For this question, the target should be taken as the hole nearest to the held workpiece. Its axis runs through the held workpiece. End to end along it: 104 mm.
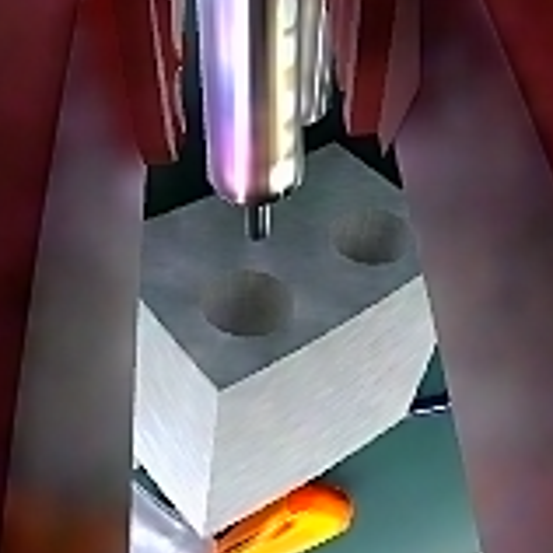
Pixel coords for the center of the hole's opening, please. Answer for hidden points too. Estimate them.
(246, 302)

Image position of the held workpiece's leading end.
(257, 234)

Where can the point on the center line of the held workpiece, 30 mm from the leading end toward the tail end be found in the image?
(249, 49)

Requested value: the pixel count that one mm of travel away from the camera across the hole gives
5.3

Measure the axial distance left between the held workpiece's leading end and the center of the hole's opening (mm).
12.1 mm

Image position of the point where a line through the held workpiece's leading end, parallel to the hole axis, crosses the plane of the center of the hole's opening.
(250, 289)

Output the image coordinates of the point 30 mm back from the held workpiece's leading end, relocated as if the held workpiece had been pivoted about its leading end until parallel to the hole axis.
(278, 51)

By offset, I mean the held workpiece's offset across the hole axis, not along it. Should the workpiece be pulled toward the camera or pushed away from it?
pulled

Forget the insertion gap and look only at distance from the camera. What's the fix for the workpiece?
Move it toward the camera.
